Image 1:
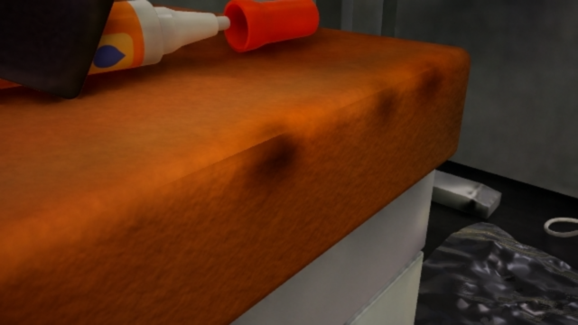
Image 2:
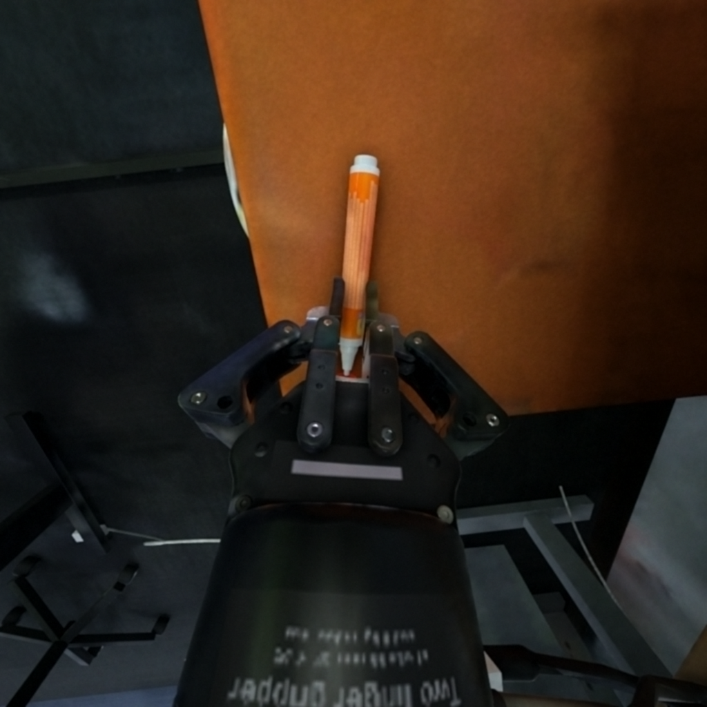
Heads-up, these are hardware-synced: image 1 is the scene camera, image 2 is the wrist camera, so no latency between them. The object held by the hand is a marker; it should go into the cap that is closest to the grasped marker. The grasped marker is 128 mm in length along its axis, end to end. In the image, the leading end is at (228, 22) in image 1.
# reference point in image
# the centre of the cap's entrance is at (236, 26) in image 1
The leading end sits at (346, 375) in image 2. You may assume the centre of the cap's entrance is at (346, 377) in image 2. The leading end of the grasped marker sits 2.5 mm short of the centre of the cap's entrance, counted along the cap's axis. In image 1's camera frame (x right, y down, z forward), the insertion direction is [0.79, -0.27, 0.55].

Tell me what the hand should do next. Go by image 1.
It's lined up and straight, so slide it straight in.
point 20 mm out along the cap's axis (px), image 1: (172, 35)
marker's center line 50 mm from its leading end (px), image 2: (352, 304)
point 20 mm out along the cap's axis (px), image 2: (348, 351)
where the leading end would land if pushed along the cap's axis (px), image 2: (346, 378)
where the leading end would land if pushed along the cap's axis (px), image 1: (235, 21)

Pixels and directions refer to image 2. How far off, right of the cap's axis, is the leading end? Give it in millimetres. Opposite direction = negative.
0.0
